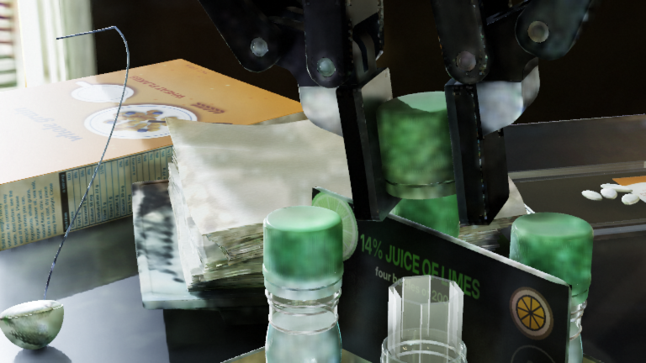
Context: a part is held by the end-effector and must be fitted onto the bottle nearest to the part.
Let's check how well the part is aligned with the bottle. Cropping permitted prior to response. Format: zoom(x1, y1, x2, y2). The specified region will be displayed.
zoom(270, 43, 590, 363)
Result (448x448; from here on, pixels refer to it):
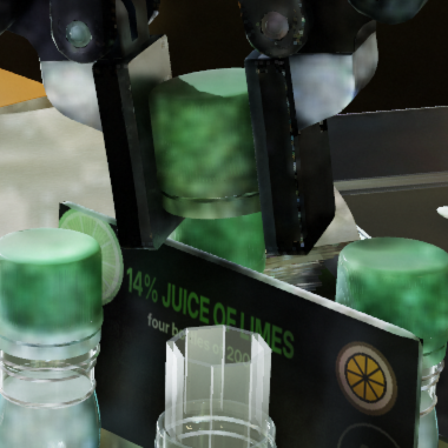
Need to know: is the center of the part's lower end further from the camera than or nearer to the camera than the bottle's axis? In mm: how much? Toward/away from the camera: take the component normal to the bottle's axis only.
0.1 mm nearer
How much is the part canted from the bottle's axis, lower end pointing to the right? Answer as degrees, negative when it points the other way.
8
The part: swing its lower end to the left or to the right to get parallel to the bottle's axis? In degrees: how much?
8° left
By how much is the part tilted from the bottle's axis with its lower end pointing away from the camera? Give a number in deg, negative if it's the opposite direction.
-1
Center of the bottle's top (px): [218, 345]
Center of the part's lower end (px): [226, 197]
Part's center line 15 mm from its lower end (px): [218, 123]
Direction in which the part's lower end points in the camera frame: [0.14, 0.95, 0.29]
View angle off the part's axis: 72°
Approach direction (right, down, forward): [0.00, 0.94, 0.33]
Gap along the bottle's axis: 31.3 mm
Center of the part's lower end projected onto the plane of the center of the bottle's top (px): [221, 346]
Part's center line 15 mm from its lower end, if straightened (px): [229, 123]
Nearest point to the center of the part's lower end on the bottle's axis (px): [223, 197]
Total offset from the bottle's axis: 0.6 mm
